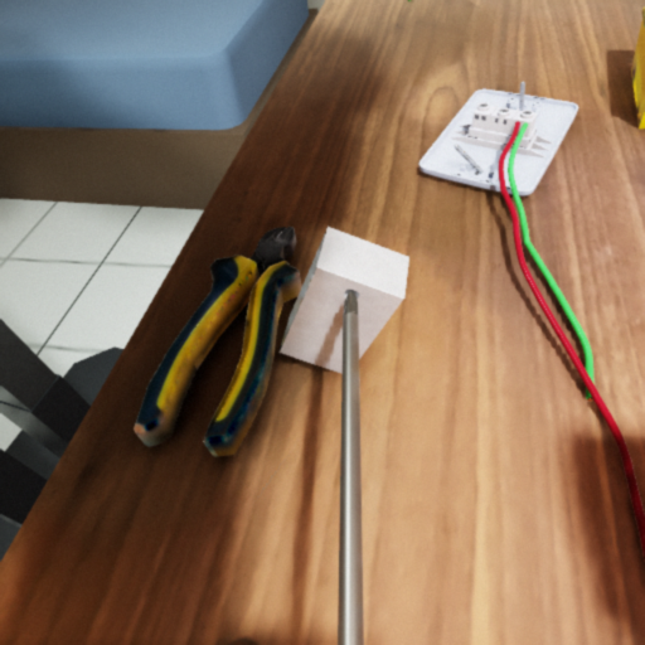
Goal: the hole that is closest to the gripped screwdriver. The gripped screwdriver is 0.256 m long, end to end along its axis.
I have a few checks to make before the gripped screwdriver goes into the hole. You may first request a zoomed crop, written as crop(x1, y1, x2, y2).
crop(290, 240, 420, 370)
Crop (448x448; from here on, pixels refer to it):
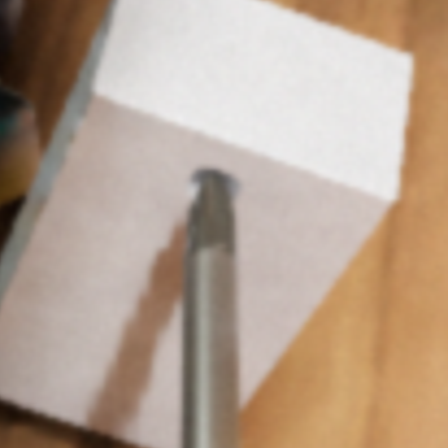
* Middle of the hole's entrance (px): [213, 187]
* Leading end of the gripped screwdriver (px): [210, 176]
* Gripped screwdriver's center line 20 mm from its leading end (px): [210, 300]
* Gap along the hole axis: 3.1 mm
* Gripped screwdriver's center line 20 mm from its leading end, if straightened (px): [182, 313]
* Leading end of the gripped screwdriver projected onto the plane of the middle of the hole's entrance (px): [214, 157]
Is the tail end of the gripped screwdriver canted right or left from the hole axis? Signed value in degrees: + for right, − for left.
7.6
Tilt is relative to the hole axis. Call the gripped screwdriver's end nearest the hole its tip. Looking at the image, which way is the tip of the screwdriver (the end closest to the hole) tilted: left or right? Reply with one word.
left
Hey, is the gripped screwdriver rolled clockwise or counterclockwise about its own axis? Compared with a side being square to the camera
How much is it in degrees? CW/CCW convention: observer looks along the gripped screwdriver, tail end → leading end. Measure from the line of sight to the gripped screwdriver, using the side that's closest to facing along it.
Hard to tell from this view: somewhere between 34.0° clockwise and 1.0° counterclockwise. I'd look again from closer, or from another side.
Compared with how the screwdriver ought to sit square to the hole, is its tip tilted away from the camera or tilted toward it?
Away from the camera
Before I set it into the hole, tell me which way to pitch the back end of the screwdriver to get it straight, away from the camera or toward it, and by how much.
Away from the camera by 7.7°
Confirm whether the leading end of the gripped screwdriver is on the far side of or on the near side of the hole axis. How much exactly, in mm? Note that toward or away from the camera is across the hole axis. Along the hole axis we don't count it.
5.2 mm to the near side
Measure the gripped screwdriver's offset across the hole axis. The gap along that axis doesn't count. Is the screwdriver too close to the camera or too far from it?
Too close
